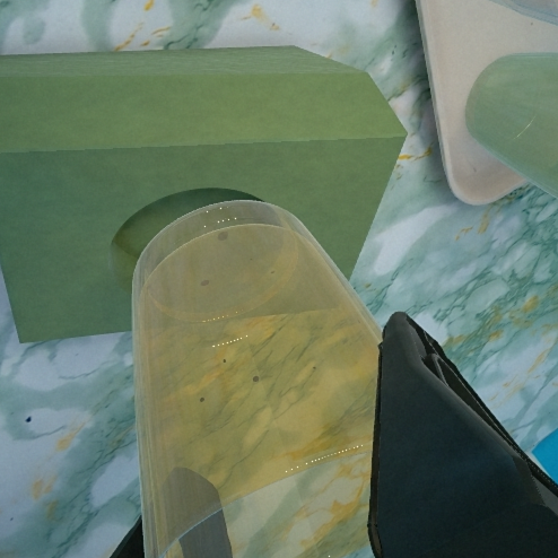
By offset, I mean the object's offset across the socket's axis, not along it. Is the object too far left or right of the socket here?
right

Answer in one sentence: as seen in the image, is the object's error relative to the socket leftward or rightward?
Its error is rightward.

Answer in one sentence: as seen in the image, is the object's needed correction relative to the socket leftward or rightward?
Its needed correction is leftward.

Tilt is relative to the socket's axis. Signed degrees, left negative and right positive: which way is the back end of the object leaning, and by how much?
+4°

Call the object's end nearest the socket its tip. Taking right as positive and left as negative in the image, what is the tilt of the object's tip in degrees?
-4°

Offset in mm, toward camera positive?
27 mm

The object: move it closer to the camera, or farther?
Farther
